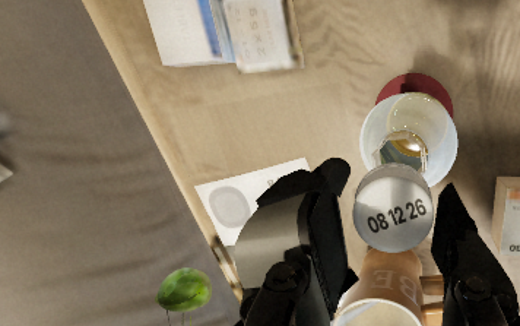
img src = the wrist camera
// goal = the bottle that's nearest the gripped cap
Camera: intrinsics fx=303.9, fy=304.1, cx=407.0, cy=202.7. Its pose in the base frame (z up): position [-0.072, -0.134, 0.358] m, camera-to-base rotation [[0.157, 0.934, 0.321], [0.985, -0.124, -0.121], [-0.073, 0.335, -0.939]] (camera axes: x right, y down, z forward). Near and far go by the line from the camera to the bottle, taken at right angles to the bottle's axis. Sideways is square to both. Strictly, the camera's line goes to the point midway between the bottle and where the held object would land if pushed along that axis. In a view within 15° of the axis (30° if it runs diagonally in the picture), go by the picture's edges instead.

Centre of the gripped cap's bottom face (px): (393, 199)
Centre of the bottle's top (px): (398, 163)
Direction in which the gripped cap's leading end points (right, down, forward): [-0.04, -0.32, 0.94]
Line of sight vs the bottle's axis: 14 degrees
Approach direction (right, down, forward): [0.07, -0.34, 0.94]
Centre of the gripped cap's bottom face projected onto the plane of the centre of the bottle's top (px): (397, 187)
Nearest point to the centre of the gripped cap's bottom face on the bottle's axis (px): (394, 172)
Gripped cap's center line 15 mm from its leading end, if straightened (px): (389, 211)
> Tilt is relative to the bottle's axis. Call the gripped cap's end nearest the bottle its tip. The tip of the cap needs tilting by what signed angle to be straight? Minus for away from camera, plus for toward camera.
+3°
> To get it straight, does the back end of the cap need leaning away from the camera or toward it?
Away from the camera
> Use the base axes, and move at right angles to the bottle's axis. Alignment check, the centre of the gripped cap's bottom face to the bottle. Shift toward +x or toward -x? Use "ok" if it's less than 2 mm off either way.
-x
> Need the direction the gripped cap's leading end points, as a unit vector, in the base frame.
[-0.01, -0.12, -0.99]
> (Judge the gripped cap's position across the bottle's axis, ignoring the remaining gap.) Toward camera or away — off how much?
11.1 mm away from the camera.
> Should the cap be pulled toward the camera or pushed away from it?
pulled
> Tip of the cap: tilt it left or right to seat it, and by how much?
Right by 6°
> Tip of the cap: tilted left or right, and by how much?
Left by 6°
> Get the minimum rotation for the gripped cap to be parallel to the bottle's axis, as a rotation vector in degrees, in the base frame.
[7, 0, 0]
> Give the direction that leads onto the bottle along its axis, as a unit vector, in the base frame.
[0.00, 0.00, -1.00]
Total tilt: 7 degrees
